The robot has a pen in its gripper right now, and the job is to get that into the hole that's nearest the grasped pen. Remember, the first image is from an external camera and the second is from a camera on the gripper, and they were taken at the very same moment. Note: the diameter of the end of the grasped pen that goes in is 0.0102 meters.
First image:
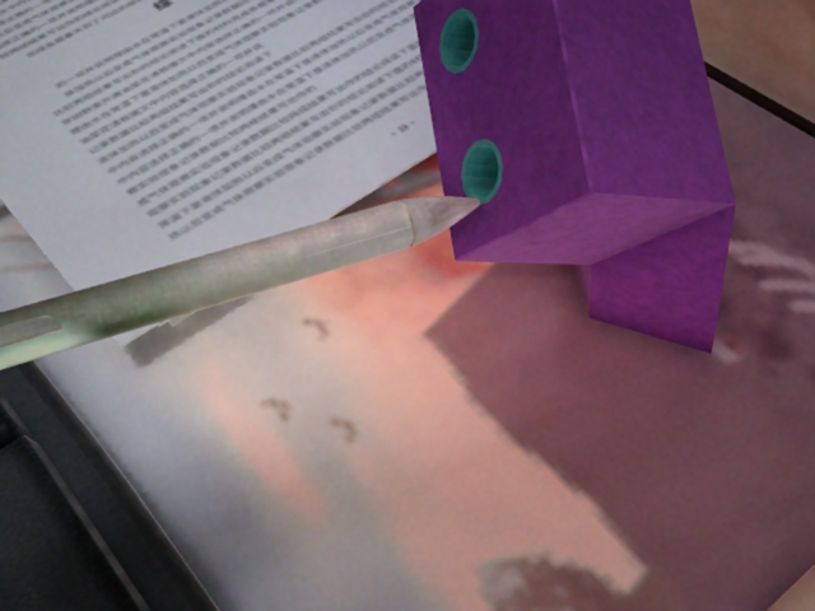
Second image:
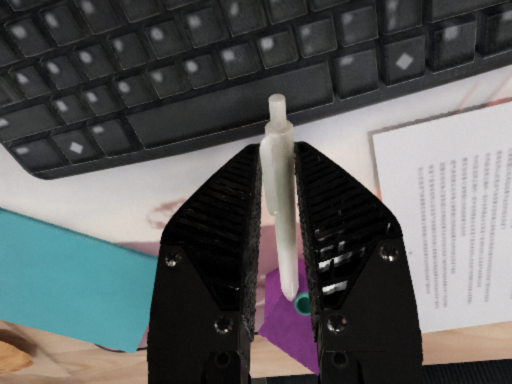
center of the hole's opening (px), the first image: [481, 171]
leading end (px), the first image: [478, 202]
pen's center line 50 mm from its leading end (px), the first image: [254, 267]
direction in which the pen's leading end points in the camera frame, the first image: [0.90, -0.29, 0.33]
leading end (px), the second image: [290, 300]
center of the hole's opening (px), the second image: [305, 303]
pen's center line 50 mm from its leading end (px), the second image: [287, 255]
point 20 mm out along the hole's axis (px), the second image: [306, 301]
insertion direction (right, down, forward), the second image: [0.11, 0.35, 0.93]
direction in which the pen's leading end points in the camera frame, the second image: [0.10, 0.68, 0.73]
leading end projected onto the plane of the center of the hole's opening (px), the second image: [290, 301]
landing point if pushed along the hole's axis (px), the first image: [498, 203]

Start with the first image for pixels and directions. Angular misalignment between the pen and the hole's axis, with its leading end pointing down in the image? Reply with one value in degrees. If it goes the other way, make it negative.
-18

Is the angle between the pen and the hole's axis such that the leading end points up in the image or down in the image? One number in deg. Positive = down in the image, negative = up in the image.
-18

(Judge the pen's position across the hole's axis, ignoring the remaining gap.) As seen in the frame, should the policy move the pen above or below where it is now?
Above

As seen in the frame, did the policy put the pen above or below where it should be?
Below

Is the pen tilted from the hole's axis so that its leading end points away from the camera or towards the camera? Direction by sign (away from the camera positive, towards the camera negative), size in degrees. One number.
-13

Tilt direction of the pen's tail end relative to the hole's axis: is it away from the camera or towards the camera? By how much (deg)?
away, 13 deg

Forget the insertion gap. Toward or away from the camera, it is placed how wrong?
Too much toward the camera
